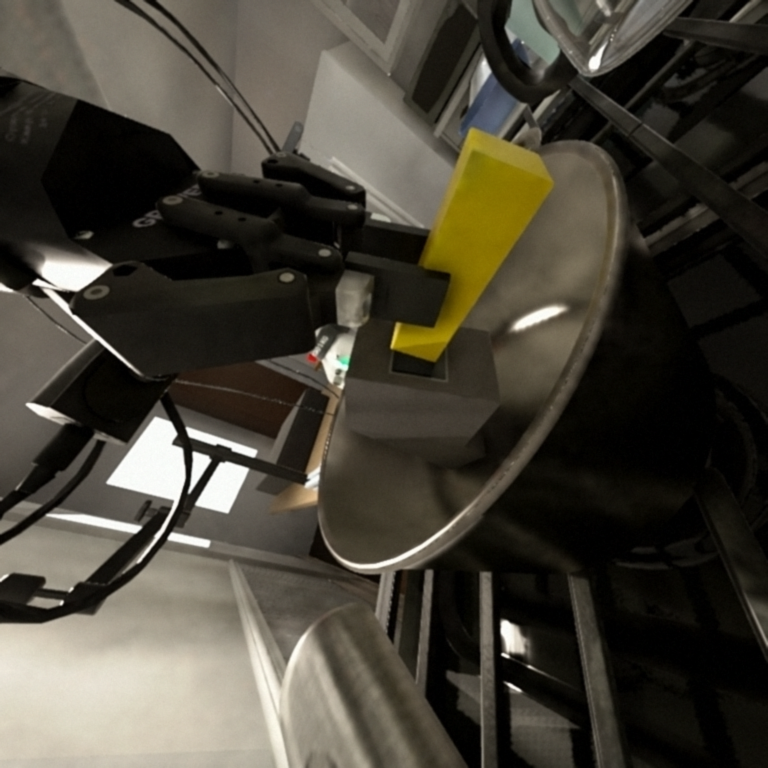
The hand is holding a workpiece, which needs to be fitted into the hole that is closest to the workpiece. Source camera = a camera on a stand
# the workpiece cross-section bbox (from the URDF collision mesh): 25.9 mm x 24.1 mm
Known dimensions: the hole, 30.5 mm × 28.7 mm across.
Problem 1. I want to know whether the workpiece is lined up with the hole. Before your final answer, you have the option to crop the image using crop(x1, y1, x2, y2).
crop(290, 60, 610, 380)
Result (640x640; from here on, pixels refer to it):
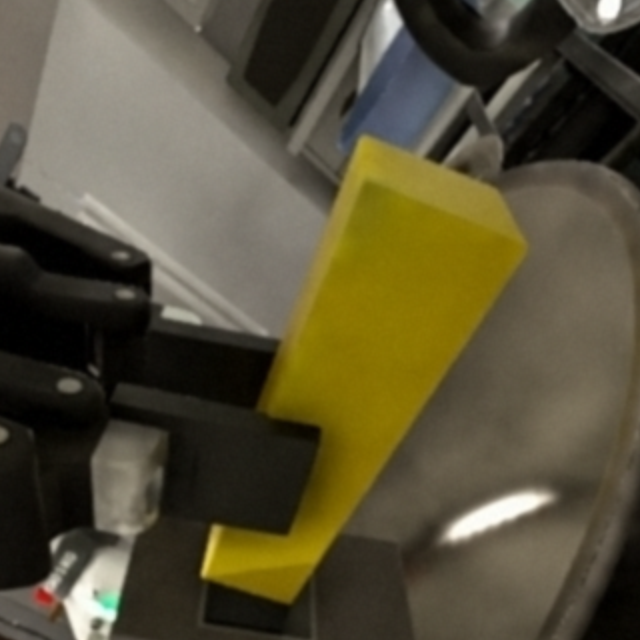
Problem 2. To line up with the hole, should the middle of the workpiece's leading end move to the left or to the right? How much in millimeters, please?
right, 5 mm
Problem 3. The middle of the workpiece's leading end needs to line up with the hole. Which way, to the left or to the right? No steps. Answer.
right
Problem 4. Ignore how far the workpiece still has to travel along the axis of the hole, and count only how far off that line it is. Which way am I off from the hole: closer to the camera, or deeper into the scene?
Deeper into the scene.
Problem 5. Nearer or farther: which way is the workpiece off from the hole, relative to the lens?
Farther
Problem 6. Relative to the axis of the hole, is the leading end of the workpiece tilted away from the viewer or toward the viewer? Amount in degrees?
away, 1°
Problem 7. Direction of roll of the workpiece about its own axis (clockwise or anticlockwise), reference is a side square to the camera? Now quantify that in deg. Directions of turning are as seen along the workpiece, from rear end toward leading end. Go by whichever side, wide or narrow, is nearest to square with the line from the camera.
anticlockwise, 13°
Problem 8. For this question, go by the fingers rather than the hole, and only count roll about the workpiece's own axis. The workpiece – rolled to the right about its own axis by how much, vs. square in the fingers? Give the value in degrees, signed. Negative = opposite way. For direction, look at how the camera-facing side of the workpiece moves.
1
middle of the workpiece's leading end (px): (251, 556)
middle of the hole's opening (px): (259, 589)
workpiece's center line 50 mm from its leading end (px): (339, 382)
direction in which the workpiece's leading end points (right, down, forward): [-0.24, 0.53, 0.81]
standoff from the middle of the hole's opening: 8 mm
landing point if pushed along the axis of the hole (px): (245, 576)
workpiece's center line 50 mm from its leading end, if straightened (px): (302, 367)
